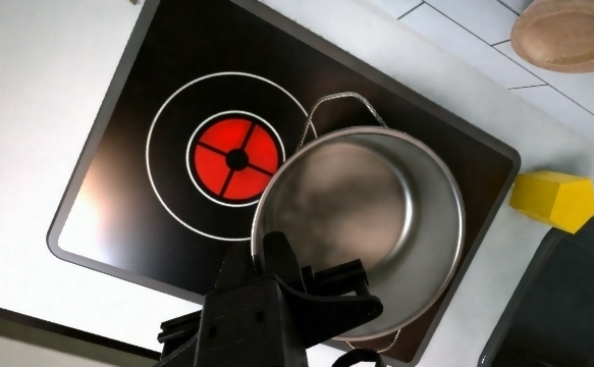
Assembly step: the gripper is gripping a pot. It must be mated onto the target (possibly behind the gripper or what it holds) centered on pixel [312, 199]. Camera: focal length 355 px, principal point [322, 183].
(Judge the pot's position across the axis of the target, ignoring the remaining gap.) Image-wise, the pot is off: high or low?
Low

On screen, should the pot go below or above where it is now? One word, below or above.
above

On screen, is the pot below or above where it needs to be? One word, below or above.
below

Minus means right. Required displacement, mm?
19.6 mm
